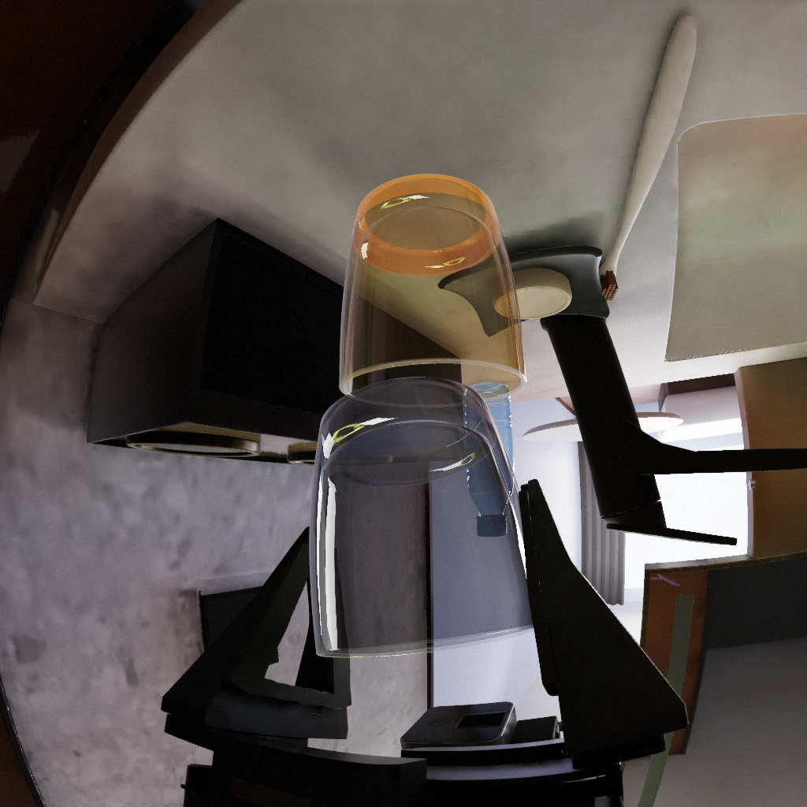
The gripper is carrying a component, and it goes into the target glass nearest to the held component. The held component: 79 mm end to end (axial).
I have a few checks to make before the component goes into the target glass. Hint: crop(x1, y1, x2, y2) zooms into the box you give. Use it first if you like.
crop(200, 310, 620, 730)
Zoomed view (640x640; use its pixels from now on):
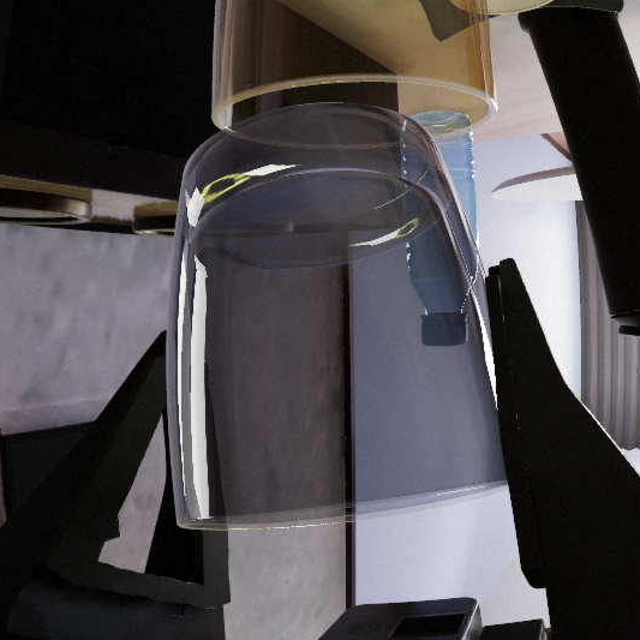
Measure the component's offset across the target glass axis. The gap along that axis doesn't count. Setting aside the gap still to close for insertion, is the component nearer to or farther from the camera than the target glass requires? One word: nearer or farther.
nearer
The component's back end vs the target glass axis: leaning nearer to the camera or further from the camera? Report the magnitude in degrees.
nearer, 20°
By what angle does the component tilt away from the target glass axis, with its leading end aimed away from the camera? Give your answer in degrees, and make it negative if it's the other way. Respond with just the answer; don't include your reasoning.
20
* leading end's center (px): [311, 172]
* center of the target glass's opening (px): [355, 121]
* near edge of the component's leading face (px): [298, 99]
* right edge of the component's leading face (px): [435, 157]
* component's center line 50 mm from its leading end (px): [337, 378]
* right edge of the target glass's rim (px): [487, 119]
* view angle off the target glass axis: 77°
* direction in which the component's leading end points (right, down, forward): [-0.11, -0.84, 0.52]
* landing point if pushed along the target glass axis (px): [310, 120]
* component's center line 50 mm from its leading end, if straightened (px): [314, 379]
